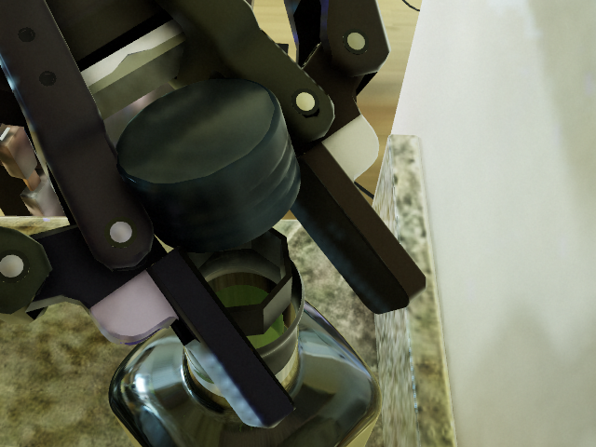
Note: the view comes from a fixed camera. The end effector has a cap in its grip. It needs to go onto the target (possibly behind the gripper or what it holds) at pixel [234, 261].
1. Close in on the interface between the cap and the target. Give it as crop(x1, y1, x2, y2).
crop(60, 60, 380, 380)
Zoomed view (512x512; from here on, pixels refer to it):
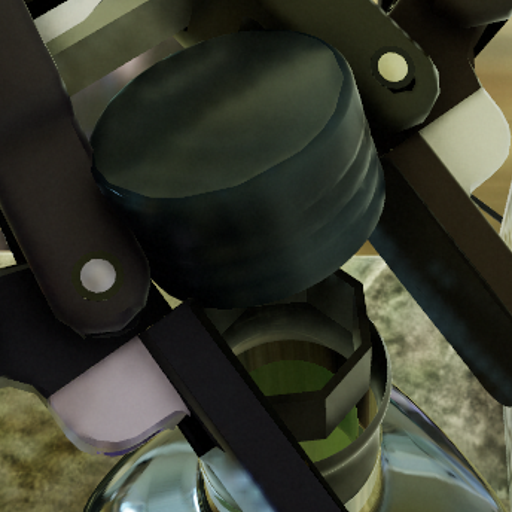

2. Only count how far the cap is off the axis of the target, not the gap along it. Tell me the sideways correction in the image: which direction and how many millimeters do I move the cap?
Right, 1.1 mm

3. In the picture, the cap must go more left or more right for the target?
More right

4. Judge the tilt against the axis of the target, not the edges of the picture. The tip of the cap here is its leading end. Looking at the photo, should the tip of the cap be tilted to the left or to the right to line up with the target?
To the left.

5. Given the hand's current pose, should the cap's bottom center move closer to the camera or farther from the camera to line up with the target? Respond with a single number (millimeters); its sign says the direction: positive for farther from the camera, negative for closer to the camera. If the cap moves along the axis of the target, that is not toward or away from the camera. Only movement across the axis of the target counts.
-3.4

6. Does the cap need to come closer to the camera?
Yes.

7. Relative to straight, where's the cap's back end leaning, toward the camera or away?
It's leaning away from the camera.

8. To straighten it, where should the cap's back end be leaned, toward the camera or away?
It should be leaned toward the camera.

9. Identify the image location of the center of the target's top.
(280, 323)

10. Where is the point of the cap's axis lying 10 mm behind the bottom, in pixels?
(237, 154)

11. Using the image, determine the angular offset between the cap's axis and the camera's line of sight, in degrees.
51.4

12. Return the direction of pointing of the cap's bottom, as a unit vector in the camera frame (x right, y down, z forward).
[0.24, 0.69, 0.68]

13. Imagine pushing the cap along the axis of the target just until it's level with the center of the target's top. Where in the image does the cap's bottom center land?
(271, 303)
